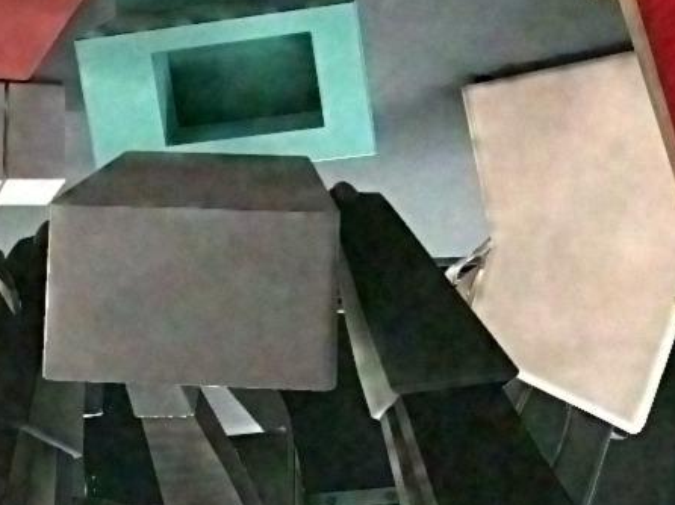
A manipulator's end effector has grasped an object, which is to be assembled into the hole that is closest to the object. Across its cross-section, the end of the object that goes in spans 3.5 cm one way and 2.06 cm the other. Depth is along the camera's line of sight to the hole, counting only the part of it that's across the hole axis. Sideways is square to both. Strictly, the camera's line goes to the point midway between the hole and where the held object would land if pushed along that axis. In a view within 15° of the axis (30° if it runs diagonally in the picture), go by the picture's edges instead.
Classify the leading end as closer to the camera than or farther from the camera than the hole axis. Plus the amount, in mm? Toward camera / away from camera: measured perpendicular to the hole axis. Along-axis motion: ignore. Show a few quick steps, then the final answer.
Leading end at (215, 207), hole at (237, 89)
Gap along the axis ≈ 29.1 mm
Pushed straight in, it lands at (233, 163)
Its miss has a component of 68.3 px farther from the camera
Scale that way ≈ 4.39 px/mm
Offset = 68.3 / 4.39 = 15.6 mm
Answer: farther, 15.6 mm
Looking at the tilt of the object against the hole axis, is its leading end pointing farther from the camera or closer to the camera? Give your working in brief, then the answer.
Leading end at (215, 207)
50 mm back along its center line: (200, 263)
If it were straight, that would be at (166, 329)
The difference has a component of 70.0 px closer to the camera
At about 6.85 px/mm, that's 70.0 / 6.85 = 10.2 mm
Its back end leans asin(10.2 / 50) = 12° that way, so its leading end points farther from the camera
Answer: farther
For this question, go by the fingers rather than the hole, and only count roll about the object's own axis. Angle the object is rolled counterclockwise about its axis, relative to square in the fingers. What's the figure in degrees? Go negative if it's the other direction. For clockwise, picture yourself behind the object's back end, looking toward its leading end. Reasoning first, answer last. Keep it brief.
Across its leading end, its midline runs from (124, 204) to (307, 210)
Square in the fingers, that would run from (125, 220) to (306, 194)
So it's rolled about 10° clockwise
Answer: -10
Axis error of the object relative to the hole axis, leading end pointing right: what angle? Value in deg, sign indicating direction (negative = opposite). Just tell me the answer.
0
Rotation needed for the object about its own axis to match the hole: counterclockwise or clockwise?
counterclockwise
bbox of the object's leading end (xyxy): [122, 150, 308, 265]
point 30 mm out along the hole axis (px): (218, 123)
